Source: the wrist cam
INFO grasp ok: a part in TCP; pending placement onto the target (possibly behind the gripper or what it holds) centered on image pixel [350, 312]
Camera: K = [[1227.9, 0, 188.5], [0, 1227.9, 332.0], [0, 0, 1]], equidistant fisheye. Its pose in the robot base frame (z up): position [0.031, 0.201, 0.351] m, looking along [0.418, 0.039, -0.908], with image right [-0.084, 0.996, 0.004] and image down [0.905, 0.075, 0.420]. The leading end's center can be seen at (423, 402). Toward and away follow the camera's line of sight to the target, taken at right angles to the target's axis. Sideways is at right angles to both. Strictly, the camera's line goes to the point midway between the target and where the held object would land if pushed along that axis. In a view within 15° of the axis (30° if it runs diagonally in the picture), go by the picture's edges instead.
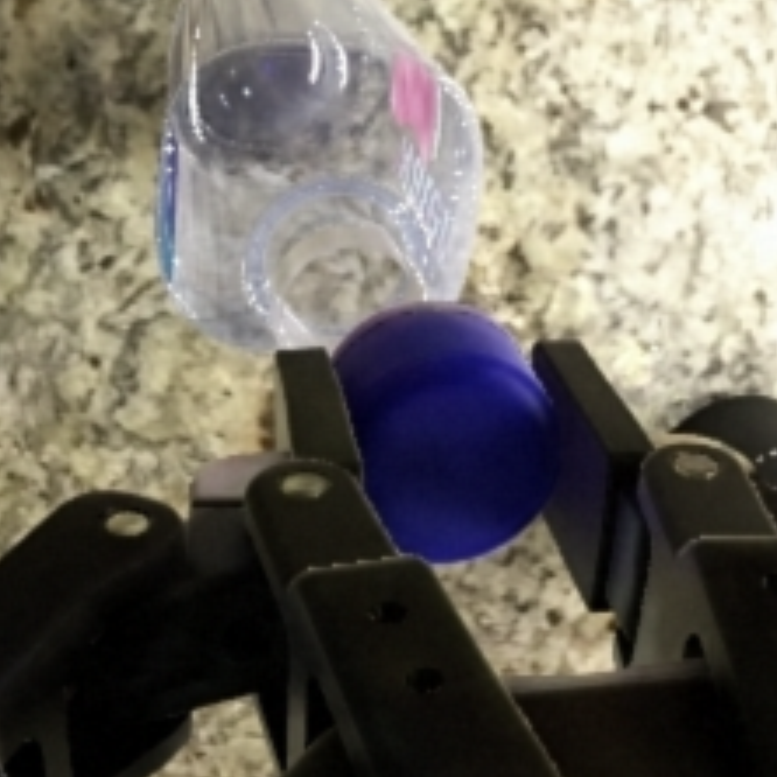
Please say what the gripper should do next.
Tilt the part's tail end 4.3° away from the viewer, pivoting on its leading end. Shift the part 6 mm to the left and 6 mm toward the viewer. Then slide it straight on.
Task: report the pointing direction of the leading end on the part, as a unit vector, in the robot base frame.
[0.08, 0.01, -1.00]
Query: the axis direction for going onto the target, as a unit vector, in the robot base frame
[0.00, 0.00, -1.00]
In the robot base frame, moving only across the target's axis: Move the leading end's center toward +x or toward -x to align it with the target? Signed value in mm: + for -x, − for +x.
+3
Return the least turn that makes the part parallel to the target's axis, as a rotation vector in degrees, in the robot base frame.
[-1, 4, 0]
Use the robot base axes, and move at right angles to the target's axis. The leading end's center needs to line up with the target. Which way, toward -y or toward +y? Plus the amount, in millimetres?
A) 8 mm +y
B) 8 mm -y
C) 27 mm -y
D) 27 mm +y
B
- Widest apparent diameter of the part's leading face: 217 px
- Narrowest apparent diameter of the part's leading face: 195 px
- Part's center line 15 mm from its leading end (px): (443, 448)
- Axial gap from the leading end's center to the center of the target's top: 23 mm
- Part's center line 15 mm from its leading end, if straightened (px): (443, 456)
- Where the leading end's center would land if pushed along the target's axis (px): (398, 332)
